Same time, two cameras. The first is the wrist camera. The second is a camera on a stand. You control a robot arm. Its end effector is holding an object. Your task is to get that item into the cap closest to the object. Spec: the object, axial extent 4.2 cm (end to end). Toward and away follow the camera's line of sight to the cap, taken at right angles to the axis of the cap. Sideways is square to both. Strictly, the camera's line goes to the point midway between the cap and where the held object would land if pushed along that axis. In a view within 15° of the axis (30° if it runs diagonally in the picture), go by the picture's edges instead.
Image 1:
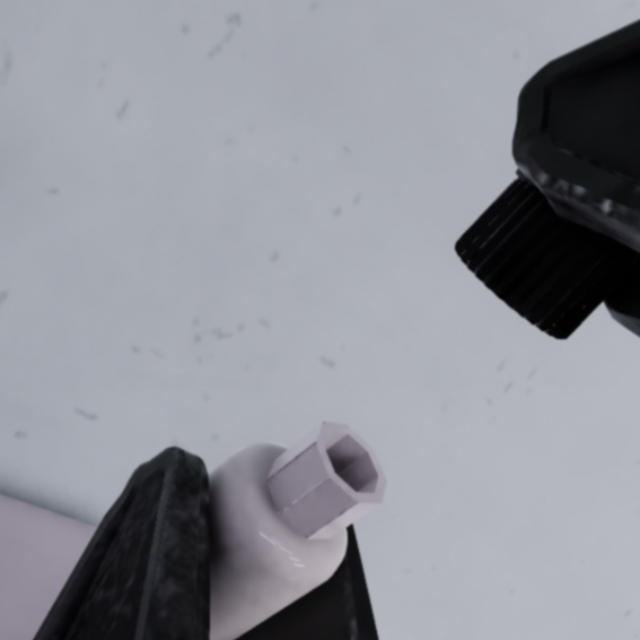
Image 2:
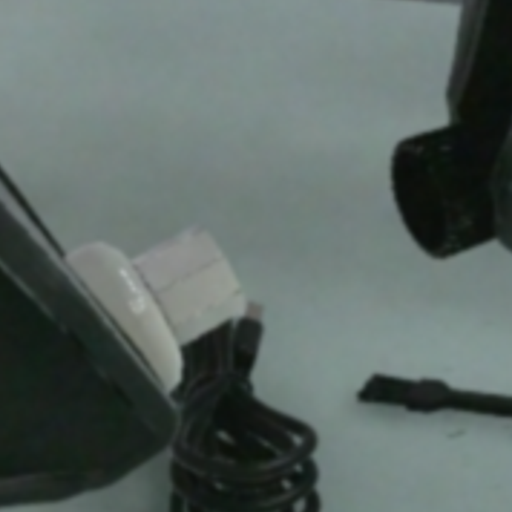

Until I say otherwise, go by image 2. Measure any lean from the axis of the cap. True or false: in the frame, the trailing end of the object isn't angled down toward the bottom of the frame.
False
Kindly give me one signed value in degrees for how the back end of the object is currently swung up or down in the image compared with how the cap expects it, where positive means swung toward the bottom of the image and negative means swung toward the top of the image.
+10°
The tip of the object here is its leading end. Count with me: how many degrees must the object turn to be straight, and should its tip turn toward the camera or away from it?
8 degrees, away from the camera.
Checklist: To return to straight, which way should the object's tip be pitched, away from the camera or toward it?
The tip should be pitched 8° away from the camera.
